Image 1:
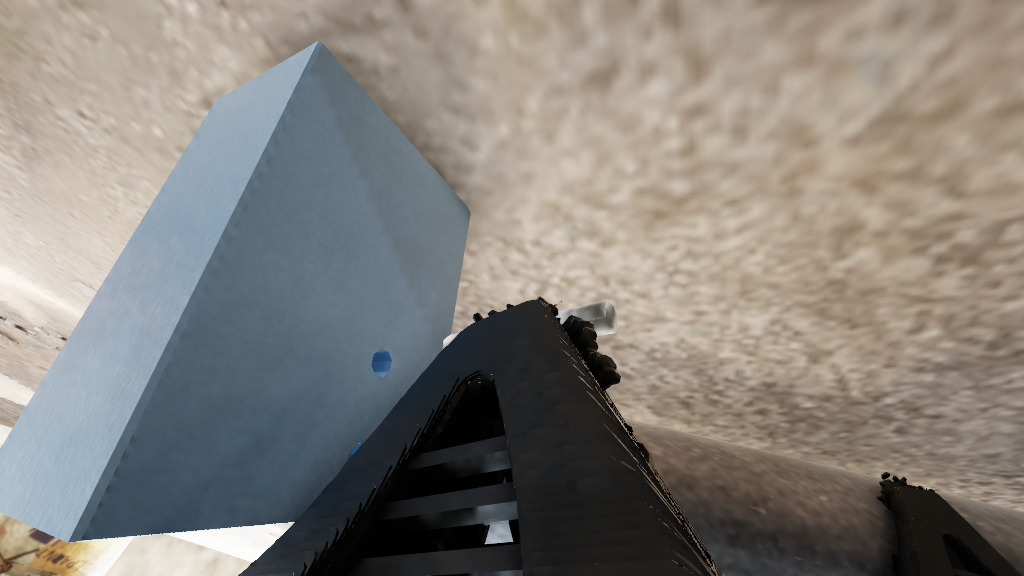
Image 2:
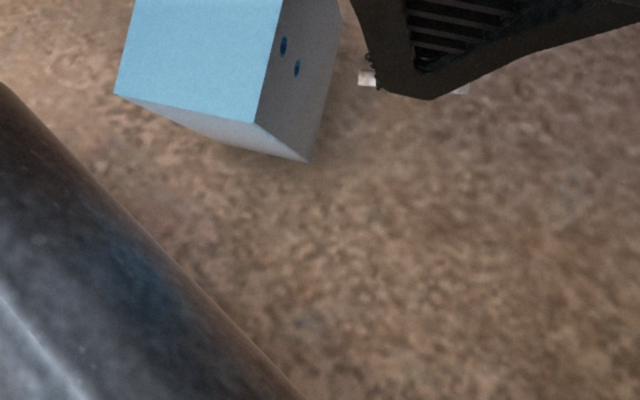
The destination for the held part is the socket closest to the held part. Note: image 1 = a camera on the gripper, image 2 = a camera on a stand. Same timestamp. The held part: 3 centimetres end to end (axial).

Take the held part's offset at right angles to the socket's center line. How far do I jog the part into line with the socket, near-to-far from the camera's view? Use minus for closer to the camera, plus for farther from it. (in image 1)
+0.7 mm
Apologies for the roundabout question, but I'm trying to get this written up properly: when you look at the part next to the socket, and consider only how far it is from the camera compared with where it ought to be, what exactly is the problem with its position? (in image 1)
It's too close to the camera
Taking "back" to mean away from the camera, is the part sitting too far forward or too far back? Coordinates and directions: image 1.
too far forward
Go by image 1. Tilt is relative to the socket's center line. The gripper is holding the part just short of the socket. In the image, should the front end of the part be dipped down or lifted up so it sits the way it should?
up
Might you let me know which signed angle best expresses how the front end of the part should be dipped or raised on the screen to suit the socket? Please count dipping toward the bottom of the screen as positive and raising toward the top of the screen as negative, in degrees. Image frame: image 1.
-6°
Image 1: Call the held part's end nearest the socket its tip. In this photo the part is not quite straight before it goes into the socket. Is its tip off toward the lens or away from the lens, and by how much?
Away from the lens, 6°
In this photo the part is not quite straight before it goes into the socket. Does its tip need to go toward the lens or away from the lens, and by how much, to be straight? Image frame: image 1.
Toward the lens, 6°
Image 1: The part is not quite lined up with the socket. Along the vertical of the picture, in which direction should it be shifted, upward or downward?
Downward
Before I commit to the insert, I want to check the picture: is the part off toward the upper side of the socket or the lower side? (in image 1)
It's off toward the upper side in the picture.
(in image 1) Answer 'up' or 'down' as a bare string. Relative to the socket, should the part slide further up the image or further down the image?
down
